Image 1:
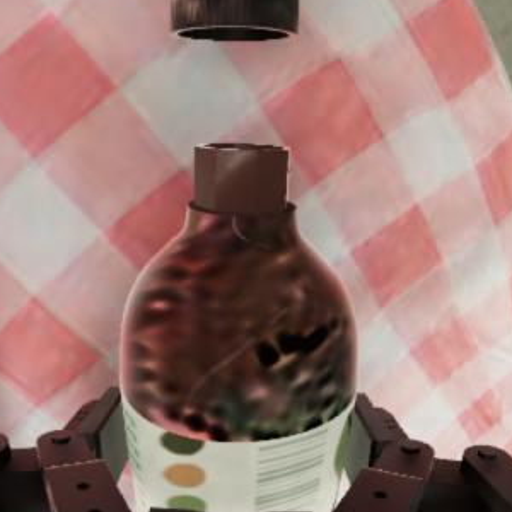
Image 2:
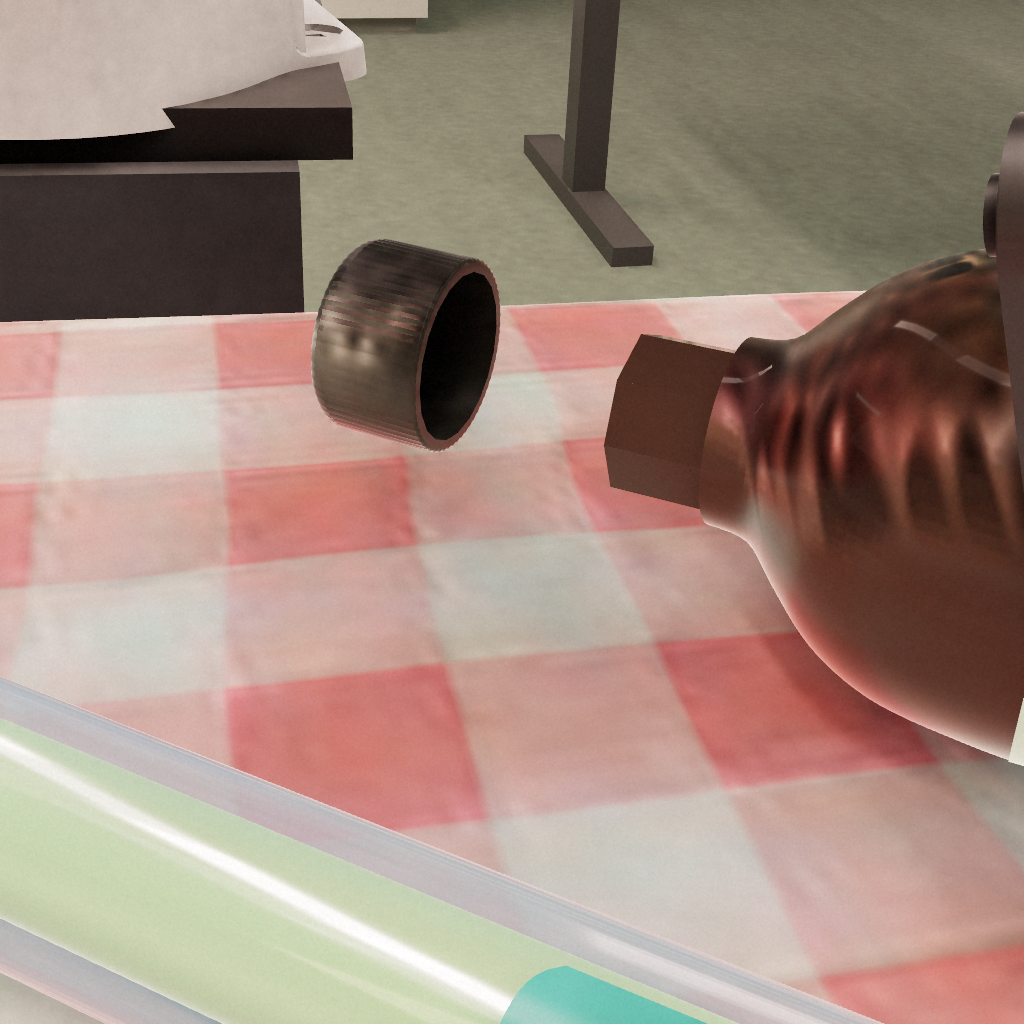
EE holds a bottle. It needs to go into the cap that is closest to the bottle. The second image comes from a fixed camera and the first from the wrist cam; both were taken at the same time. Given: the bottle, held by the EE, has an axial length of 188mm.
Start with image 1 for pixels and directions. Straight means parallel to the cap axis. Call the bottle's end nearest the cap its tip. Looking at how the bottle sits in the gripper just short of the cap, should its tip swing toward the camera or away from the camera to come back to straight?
Its tip should swing 2° toward the camera.

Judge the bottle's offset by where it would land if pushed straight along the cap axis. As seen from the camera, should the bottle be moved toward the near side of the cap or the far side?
near

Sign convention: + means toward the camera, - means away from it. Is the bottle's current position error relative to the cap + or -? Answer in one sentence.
The error is -.

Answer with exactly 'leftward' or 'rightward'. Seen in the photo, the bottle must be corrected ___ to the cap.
leftward

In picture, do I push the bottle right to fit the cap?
No

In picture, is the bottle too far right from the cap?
Yes
